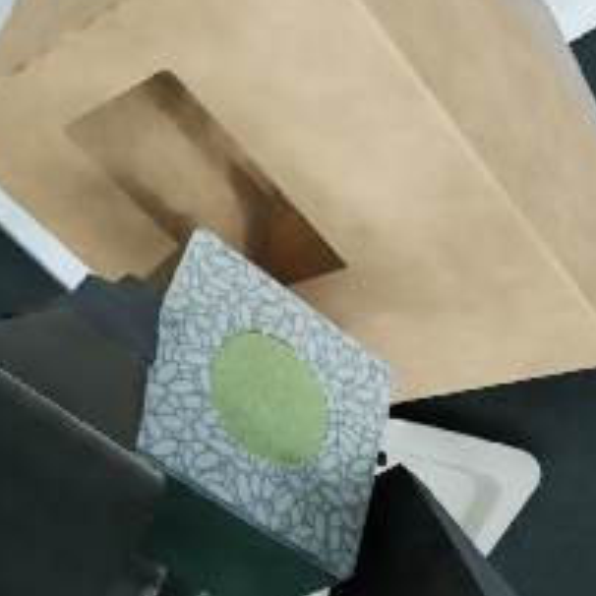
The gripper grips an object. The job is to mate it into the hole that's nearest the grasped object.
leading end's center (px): x=261, y=330
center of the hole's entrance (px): x=206, y=198
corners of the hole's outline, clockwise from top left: x=58, y=128, x=168, y=66, x=350, y=266, x=236, y=301
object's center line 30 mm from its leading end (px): x=200, y=494
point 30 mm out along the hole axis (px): x=128, y=357

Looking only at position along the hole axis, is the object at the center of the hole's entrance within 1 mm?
no
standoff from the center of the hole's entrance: 13.4 mm
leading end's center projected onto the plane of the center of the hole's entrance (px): x=288, y=263

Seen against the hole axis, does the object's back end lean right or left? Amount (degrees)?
right, 1°

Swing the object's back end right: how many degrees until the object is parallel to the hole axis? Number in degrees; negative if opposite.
-1

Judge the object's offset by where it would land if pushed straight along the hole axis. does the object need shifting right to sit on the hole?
no

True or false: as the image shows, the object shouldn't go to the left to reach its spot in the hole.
False

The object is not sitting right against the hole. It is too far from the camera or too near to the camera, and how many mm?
Too far from the camera, by 6.0 mm.

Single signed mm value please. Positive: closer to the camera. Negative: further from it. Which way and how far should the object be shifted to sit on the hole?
6.0

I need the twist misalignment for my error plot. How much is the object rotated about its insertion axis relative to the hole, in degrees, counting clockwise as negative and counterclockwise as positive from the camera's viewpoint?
14°

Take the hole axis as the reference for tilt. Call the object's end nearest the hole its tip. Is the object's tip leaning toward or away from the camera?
It's leaning away from the camera.

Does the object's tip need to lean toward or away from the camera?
It needs to lean toward the camera.

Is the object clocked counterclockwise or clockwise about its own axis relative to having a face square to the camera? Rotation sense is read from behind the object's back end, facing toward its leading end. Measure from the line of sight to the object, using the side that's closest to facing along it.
clockwise
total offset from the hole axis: 16.4 mm
